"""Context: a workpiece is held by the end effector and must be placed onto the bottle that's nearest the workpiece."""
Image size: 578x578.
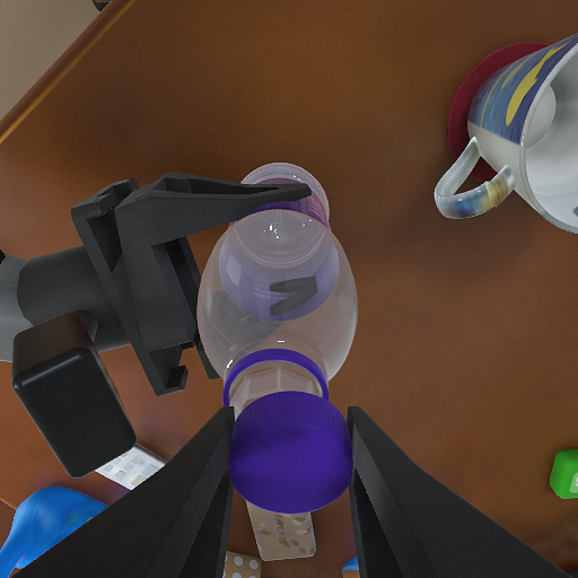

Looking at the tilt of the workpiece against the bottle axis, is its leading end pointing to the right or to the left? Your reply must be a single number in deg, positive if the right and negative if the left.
0.6
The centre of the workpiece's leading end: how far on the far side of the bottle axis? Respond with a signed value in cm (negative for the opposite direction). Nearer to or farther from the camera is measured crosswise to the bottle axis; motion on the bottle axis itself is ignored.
0.3
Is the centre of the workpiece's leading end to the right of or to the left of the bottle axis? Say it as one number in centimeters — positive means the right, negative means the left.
0.4
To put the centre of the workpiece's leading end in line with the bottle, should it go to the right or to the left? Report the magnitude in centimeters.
left, 0.4 cm
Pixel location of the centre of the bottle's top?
(275, 426)
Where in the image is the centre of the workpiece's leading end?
(290, 437)
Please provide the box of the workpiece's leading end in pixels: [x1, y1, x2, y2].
[232, 390, 348, 478]
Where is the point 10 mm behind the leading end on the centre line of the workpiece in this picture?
(290, 468)
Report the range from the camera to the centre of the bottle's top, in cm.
11.6 cm
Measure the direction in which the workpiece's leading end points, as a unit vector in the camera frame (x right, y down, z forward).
[0.00, -0.42, 0.91]
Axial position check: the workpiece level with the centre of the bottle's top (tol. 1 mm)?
yes
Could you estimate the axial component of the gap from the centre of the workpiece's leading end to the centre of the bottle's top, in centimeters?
0.1 cm
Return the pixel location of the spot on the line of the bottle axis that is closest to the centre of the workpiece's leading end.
(275, 428)
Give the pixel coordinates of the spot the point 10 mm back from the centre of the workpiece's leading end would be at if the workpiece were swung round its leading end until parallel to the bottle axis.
(291, 468)
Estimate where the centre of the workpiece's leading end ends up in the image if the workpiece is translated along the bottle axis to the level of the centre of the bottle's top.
(290, 434)
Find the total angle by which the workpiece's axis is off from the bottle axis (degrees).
1.1 deg
